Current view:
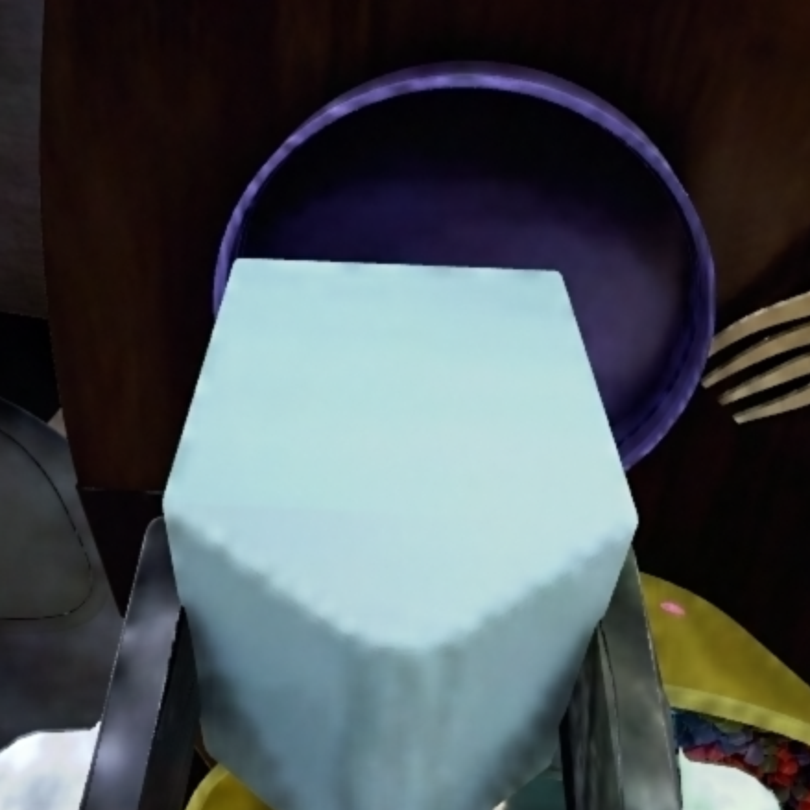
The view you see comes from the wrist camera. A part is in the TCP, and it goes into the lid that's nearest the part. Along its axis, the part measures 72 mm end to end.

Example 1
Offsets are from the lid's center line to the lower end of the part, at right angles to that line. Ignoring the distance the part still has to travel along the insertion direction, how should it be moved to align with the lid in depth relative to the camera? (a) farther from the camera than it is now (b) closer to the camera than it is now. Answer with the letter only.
b

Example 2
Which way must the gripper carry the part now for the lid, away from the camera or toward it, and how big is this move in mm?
Toward the camera, 1.7 mm.

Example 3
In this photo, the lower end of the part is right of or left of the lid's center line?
Left

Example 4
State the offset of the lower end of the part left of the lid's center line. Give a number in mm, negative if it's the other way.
10.0

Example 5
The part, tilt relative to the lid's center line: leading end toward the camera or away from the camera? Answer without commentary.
Toward

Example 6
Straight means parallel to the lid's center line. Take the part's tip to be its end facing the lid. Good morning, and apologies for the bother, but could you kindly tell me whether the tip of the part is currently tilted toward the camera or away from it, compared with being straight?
Toward
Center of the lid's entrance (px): [453, 340]
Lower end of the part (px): [388, 394]
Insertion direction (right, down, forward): [0.13, -0.61, 0.78]
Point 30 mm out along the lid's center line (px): [442, 432]
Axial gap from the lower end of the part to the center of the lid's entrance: 19.2 mm
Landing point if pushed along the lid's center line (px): [400, 339]
